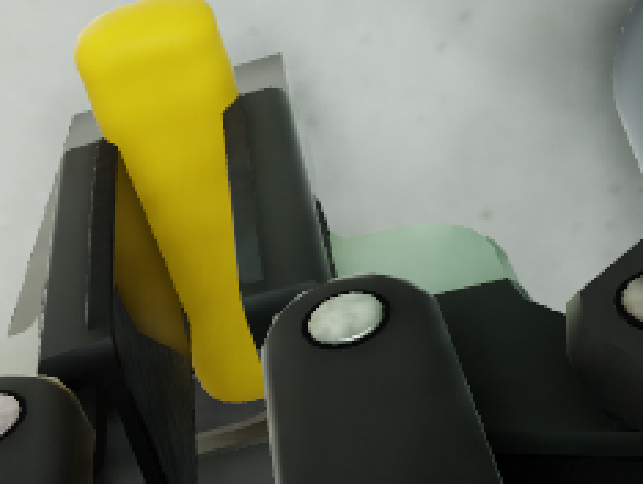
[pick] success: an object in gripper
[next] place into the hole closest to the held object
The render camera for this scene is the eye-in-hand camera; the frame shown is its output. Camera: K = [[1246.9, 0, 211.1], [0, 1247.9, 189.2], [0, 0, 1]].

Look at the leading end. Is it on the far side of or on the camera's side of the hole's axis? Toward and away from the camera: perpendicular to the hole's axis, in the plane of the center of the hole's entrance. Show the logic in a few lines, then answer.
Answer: Leading end at (266, 381), hole at (212, 401)
Gap along the axis ≈ 2.0 mm
Pushed straight in, it lands at (272, 396)
Its miss has a component of 16.3 px towards the camera
Scale that way ≈ 4.74 px/mm
Offset = 16.3 / 4.74 = 3.4 mm
Final answer: camera's side
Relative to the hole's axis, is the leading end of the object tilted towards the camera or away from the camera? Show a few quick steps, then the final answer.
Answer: Leading end at (266, 381)
30 mm back along its center line: (186, 152)
If it were straight, that would be at (182, 136)
The difference has a component of 13.8 px towards the camera
At about 3.39 px/mm, that's 13.8 / 3.39 = 4.1 mm
Its tail end leans asin(4.1 / 30) = 8° that way, so its leading end points away from the camera
Final answer: away
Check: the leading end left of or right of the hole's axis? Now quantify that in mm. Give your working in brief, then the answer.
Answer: Leading end at (266, 381), hole at (212, 401)
Gap along the axis ≈ 2.0 mm
Pushed straight in, it lands at (272, 396)
Its miss has a component of 58.1 px right
Scale that way ≈ 9.0 px/mm
Offset = 58.1 / 9.0 = 6.5 mm
Final answer: right, 6.5 mm
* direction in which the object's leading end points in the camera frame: [0.28, 0.82, 0.50]
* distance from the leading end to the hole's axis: 7.3 mm
